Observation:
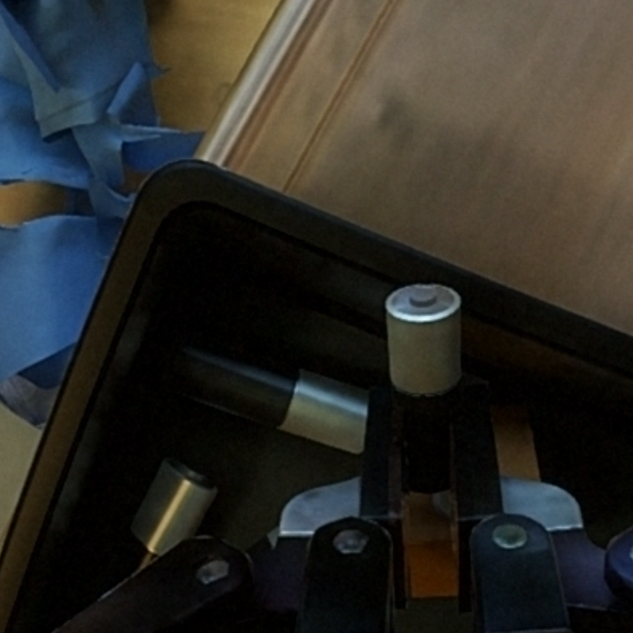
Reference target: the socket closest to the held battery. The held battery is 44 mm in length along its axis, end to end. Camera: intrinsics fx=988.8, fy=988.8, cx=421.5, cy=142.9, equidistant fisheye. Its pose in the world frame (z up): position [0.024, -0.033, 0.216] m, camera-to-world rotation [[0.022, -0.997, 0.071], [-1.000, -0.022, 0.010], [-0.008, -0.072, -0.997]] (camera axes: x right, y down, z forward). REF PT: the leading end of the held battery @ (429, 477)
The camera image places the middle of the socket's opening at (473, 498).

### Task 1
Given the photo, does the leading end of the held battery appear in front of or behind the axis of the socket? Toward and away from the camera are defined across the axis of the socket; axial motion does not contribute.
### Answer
In front

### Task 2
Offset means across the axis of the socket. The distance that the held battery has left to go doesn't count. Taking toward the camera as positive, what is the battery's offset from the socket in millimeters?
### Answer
2.8 mm

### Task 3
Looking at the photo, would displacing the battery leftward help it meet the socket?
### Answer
No

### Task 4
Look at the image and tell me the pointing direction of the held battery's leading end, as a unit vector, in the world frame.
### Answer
[-0.83, -0.05, -0.55]

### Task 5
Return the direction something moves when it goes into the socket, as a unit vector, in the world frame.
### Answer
[-0.83, -0.04, -0.56]
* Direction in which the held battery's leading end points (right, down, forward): [0.03, 0.87, 0.49]
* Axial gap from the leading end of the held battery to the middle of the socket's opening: 9.9 mm
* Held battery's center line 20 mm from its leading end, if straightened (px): (426, 402)
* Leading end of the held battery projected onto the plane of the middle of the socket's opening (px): (431, 509)
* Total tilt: 1°
